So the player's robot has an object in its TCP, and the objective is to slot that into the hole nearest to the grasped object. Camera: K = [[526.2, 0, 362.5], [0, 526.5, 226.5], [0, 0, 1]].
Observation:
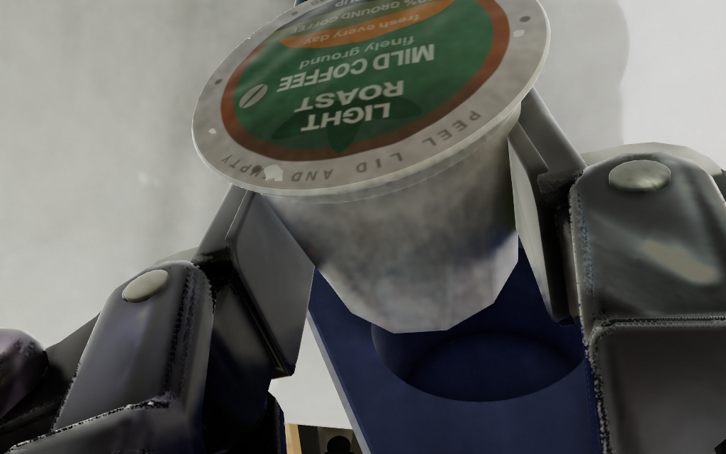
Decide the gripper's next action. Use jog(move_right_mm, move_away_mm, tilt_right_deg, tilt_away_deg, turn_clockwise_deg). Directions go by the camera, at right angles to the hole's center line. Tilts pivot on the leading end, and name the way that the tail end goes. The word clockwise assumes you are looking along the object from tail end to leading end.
jog(8.8, -8.1, 4, 15, 0)
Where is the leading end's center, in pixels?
[422, 253]
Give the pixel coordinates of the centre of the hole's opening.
[478, 310]
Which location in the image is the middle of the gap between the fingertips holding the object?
[397, 165]
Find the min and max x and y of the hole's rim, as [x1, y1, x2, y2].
[371, 245, 599, 401]
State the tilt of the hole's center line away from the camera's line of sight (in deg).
47°
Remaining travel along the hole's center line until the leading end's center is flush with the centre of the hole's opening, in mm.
10 mm
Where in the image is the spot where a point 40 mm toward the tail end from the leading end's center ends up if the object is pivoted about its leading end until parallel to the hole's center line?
[381, 55]
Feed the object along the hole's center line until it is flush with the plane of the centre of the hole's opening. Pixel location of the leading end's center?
[430, 290]
